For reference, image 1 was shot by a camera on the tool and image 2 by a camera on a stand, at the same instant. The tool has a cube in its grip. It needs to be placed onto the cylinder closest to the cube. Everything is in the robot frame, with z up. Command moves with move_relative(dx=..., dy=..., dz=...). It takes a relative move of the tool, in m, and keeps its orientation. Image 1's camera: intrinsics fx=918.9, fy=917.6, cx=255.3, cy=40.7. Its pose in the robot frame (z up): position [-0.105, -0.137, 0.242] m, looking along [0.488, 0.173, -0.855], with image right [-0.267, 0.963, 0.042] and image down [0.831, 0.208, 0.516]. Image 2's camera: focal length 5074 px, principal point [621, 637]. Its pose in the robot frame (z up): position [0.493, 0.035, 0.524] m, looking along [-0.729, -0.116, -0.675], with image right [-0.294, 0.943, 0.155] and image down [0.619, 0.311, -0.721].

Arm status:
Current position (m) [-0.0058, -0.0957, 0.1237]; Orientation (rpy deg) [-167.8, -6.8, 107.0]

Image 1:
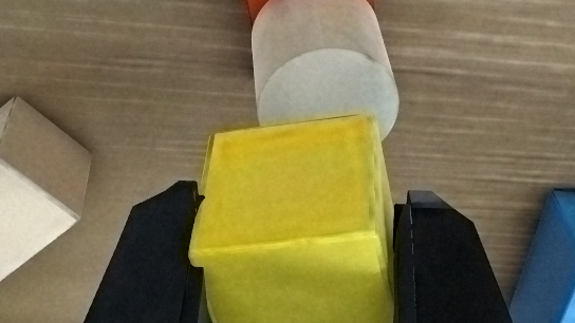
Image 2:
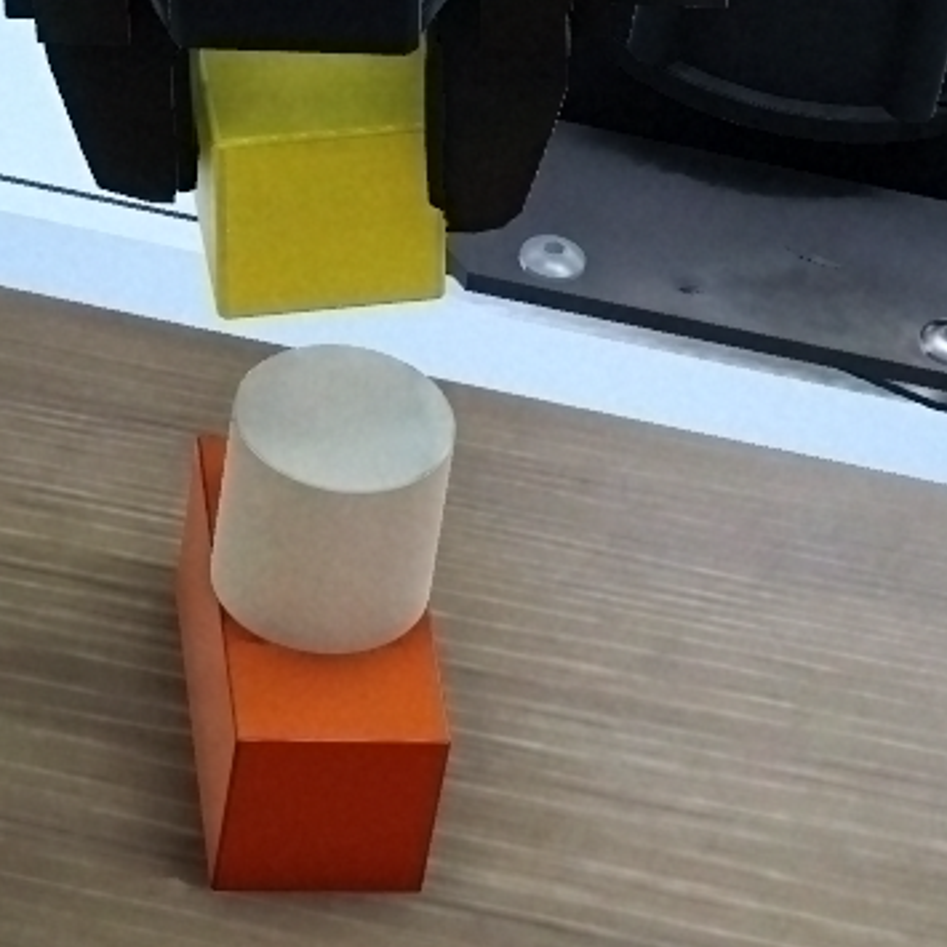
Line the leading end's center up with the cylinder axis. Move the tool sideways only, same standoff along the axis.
move_relative(dx=0.0008, dy=0.0077, dz=0.0000)
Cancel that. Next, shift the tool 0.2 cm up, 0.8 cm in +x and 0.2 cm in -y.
move_relative(dx=0.0080, dy=-0.0020, dz=0.0020)
